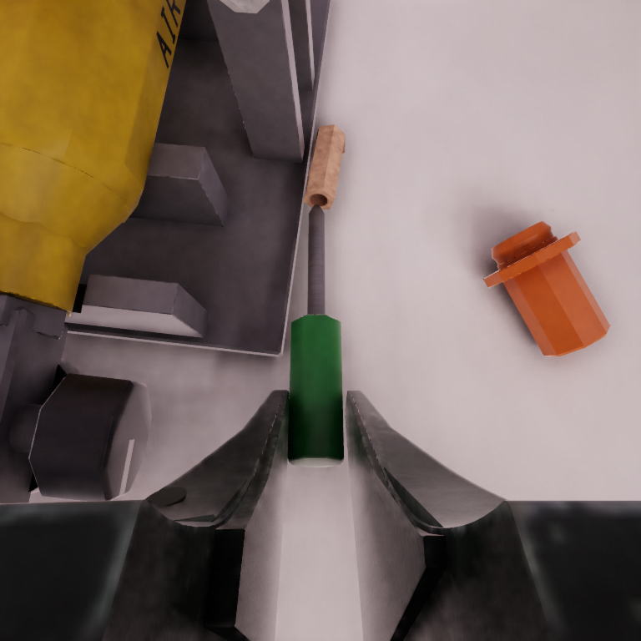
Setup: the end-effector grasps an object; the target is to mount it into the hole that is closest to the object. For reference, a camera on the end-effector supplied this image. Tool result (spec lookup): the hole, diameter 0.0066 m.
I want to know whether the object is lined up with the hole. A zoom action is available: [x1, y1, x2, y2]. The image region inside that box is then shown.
[260, 160, 370, 270]
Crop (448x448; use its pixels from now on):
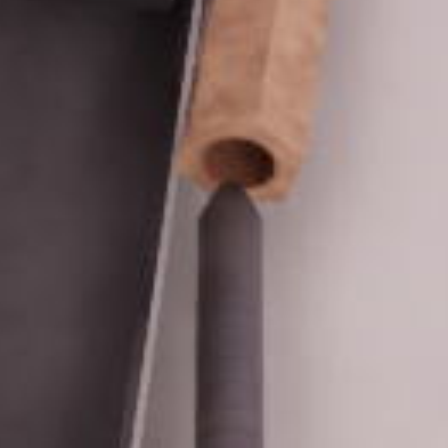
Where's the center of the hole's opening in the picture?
[239, 163]
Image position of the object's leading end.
[230, 188]
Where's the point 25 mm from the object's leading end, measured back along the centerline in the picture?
[229, 416]
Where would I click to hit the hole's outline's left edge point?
[203, 156]
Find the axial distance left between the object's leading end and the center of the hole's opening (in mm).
1.3 mm
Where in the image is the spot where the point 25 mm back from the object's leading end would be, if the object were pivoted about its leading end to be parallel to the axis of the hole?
[189, 414]
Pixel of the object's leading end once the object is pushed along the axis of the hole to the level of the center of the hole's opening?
[232, 177]
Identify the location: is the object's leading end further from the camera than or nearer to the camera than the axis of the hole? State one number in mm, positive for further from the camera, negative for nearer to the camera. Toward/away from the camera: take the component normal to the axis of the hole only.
+2.0
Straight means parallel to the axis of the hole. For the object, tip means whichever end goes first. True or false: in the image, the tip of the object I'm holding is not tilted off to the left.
False
